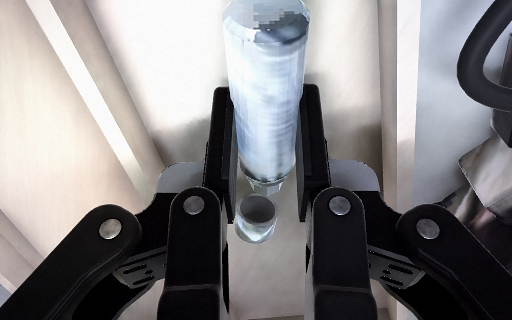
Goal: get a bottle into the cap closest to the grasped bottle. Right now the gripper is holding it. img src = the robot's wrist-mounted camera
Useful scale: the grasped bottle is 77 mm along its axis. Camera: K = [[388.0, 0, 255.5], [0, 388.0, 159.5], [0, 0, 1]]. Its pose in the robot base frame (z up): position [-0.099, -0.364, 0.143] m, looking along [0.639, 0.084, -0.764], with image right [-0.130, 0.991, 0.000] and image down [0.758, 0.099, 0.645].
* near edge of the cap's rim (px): (254, 222)
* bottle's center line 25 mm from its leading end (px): (266, 142)
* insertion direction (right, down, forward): [-0.13, 0.73, 0.67]
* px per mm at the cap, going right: 2.4
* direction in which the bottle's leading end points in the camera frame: [0.02, 0.59, 0.81]
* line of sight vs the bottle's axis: 33°
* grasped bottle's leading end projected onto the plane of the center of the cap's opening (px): (261, 203)
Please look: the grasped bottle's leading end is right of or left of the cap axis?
right
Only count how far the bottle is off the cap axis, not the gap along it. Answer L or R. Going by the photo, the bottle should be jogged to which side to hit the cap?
L
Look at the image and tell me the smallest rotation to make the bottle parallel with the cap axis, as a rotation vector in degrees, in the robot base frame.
[0, -11, -9]
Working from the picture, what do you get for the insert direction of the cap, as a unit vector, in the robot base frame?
[1.00, 0.00, -0.05]
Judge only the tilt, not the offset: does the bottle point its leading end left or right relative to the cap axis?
right
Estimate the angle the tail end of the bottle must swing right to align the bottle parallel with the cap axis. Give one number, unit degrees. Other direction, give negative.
7
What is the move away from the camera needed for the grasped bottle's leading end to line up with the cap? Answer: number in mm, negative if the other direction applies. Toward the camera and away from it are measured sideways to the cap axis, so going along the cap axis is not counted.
-3.5
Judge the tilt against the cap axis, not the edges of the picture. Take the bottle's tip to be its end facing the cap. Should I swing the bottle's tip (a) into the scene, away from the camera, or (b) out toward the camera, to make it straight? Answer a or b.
b
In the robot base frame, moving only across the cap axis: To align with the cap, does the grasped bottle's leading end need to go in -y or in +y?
-y
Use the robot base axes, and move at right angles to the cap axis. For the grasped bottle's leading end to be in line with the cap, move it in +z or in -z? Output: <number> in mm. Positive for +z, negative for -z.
3.3
